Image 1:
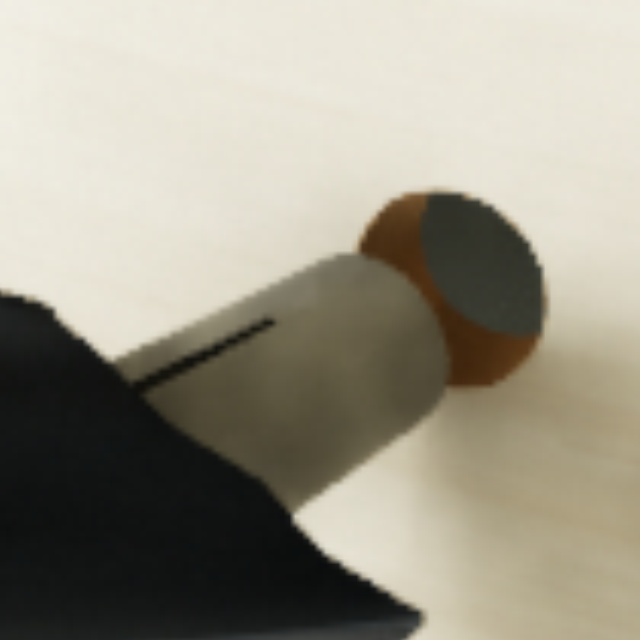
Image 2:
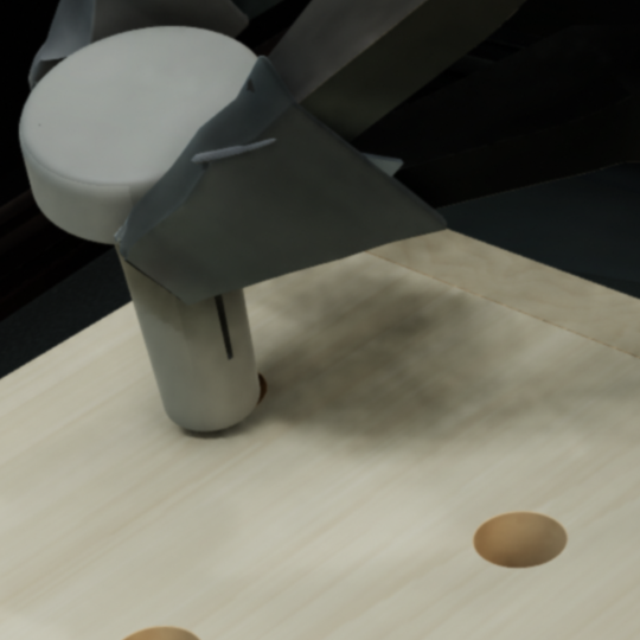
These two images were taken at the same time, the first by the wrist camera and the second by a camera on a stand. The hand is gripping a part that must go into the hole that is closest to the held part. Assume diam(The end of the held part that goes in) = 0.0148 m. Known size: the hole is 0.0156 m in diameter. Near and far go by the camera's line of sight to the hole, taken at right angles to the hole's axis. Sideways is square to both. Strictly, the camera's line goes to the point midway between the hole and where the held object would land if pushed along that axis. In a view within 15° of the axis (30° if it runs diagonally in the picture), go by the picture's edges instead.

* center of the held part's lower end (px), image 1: [370, 341]
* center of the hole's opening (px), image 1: [447, 290]
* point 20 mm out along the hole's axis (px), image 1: [319, 383]
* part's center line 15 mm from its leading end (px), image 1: [237, 420]
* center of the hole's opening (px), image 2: [214, 392]
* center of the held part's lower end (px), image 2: [211, 397]
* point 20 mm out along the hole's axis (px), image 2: [197, 277]
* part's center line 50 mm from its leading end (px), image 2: [149, 130]
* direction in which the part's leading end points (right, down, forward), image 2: [0.20, 0.69, 0.70]
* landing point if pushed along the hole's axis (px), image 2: [214, 414]
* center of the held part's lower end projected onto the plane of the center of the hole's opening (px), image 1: [389, 328]
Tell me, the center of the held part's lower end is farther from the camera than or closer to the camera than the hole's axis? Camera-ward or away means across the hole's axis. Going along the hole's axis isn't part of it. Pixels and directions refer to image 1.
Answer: farther
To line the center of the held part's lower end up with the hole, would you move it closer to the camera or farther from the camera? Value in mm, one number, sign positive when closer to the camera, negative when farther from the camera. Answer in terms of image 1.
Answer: 6
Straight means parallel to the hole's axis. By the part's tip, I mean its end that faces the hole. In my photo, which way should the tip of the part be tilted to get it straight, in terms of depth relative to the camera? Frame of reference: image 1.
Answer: Away from the camera
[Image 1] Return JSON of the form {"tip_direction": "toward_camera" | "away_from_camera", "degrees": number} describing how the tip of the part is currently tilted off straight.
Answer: {"tip_direction": "toward_camera", "degrees": 11}
